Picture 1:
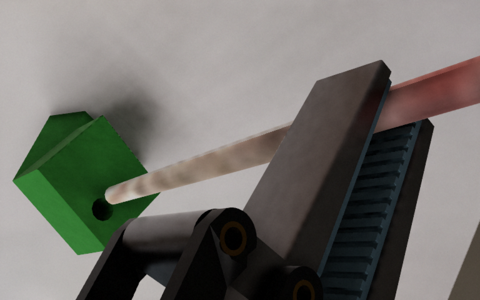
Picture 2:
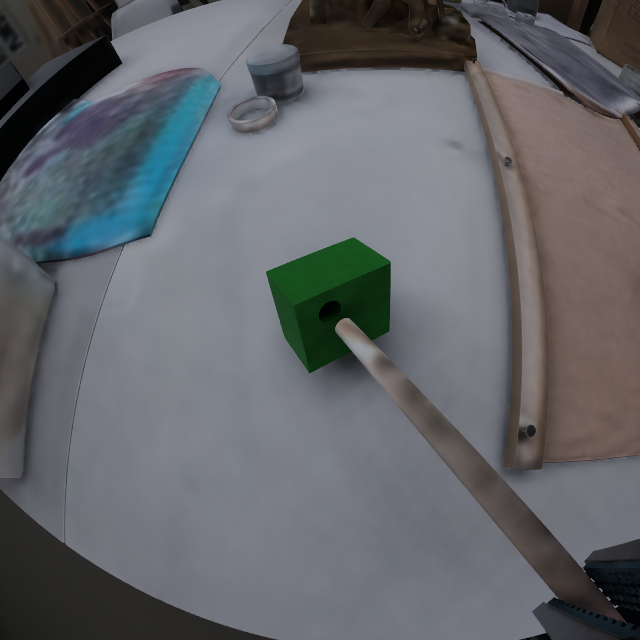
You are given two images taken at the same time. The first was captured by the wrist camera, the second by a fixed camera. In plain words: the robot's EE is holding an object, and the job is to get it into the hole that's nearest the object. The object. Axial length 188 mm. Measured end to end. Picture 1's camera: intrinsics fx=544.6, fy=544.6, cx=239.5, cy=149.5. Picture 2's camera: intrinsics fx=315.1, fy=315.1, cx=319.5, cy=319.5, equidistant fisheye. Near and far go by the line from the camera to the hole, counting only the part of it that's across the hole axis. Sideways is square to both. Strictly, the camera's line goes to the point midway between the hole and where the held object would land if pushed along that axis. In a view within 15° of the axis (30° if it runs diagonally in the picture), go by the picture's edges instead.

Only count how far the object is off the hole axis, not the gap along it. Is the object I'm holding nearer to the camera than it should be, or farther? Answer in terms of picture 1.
It's farther than it should be.

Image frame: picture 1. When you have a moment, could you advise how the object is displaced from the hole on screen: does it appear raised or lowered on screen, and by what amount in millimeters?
Raised, 4.9 mm

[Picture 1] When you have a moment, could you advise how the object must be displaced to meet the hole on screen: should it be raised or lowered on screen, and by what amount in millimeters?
Lowered, 4.9 mm
